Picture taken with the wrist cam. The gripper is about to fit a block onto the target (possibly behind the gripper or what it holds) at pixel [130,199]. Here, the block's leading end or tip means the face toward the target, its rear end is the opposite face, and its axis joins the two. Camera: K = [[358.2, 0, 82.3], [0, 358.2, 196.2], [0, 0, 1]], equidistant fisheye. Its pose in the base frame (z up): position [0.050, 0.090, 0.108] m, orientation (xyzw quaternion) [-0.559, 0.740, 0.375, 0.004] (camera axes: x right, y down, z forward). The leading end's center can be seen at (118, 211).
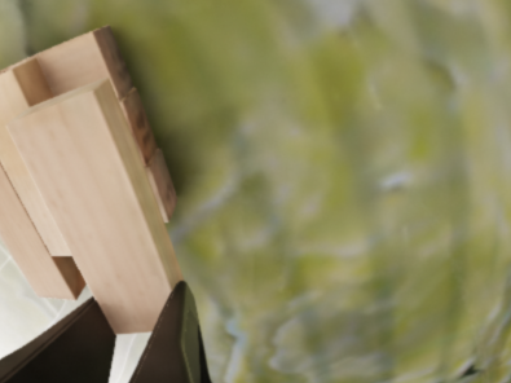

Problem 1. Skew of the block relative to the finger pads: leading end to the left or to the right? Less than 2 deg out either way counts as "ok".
ok
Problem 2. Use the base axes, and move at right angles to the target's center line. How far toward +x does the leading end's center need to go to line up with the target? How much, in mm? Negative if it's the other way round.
-11.4
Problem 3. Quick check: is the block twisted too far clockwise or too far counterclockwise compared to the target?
counterclockwise
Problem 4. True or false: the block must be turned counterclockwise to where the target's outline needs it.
False
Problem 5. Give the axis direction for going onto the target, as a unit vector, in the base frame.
[0.00, 0.00, -1.00]
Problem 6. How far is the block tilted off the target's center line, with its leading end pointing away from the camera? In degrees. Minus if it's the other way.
8.4
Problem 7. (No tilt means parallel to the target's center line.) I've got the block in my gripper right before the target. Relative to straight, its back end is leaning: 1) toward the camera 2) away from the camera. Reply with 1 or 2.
1
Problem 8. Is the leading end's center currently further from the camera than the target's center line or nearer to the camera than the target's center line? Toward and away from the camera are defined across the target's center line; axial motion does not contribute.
Nearer
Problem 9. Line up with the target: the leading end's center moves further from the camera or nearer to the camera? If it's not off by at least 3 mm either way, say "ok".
Further
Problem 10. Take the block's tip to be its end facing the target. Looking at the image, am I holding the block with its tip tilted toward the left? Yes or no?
Yes
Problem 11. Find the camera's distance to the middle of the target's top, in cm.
13.3 cm
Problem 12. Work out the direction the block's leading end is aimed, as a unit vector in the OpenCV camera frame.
[0.29, -0.50, 0.82]
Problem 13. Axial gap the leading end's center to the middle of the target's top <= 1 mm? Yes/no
No
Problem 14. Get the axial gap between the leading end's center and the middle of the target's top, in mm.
24.7 mm
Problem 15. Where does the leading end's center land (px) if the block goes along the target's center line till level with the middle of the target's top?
(143, 169)
